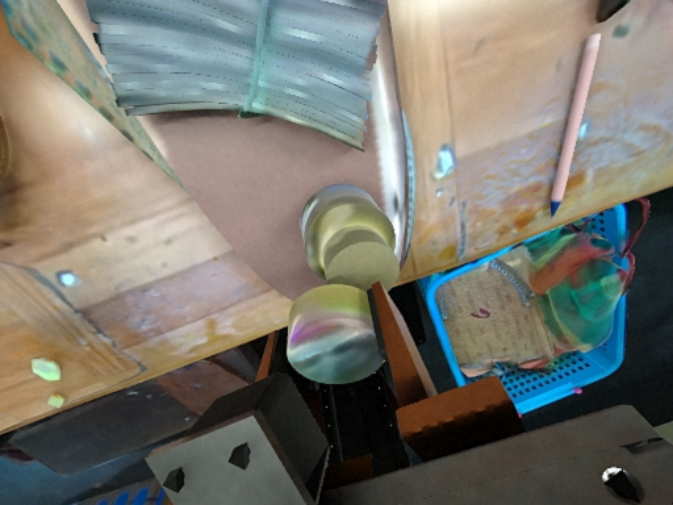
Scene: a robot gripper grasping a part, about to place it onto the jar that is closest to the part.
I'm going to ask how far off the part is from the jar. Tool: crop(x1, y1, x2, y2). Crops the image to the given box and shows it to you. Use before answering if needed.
crop(210, 200, 430, 420)
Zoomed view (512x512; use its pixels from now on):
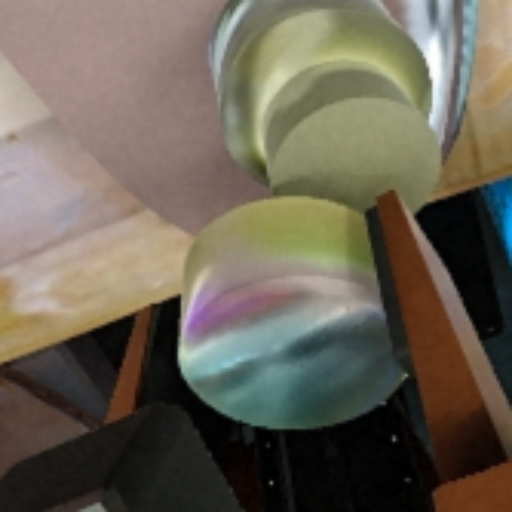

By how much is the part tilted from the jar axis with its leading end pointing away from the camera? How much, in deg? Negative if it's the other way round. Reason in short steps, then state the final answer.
Leading end at (291, 278)
20 mm back along its center line: (298, 355)
If it were straight, that would be at (305, 346)
The difference has a component of 7.4 px further from the camera
At about 3.67 px/mm, that's 7.4 / 3.67 = 2.0 mm
Its tail end leans asin(2.0 / 20) = 6° that way, so its leading end points nearer to the camera
So: -6

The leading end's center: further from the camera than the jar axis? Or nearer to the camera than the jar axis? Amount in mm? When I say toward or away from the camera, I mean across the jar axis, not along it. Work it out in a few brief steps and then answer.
Leading end at (291, 278), jar at (357, 173)
Gap along the axis ≈ 8.1 mm
Pushed straight on, it lands at (286, 255)
Its miss has a component of 56.7 px further from the camera
Scale that way ≈ 3.56 px/mm
Offset = 56.7 / 3.56 = 15.9 mm
So: 15.9 mm further

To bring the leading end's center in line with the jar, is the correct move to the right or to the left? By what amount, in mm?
20.9 mm right

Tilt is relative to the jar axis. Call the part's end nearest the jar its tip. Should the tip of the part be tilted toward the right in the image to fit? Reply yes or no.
no

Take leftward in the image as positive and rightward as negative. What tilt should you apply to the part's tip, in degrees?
6°
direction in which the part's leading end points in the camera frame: [-0.08, -0.56, 0.82]
